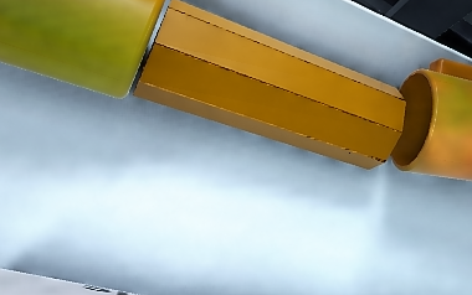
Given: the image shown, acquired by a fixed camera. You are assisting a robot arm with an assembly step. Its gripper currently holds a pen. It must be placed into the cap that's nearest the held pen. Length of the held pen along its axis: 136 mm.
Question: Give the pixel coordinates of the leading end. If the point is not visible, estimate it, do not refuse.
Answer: (382, 128)
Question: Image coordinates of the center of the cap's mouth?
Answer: (409, 119)
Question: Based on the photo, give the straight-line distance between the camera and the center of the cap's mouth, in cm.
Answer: 8.2 cm
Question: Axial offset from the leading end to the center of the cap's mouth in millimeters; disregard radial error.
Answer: 2.7 mm
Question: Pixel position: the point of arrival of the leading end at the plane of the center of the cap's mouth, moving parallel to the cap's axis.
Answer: (397, 131)
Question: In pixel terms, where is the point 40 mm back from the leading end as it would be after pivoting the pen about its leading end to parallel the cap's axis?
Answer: (104, 74)
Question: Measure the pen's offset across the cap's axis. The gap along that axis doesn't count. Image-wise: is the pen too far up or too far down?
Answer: Too far down
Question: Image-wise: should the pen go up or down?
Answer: Up
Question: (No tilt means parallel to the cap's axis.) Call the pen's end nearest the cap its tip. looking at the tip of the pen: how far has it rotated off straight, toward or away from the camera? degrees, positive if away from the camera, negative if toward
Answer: +3.6°
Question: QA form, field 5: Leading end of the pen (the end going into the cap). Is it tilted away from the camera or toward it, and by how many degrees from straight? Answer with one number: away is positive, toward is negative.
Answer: 3.6°
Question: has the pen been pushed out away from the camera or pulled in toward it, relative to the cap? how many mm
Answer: pushed out away from the camera, 3.6 mm
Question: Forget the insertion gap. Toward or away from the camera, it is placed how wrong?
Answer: Too far away from the camera
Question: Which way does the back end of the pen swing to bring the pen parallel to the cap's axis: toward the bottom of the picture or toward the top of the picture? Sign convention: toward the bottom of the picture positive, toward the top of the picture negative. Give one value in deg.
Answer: 8.0
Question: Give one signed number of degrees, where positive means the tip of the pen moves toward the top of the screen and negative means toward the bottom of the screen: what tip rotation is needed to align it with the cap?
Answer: 8.0
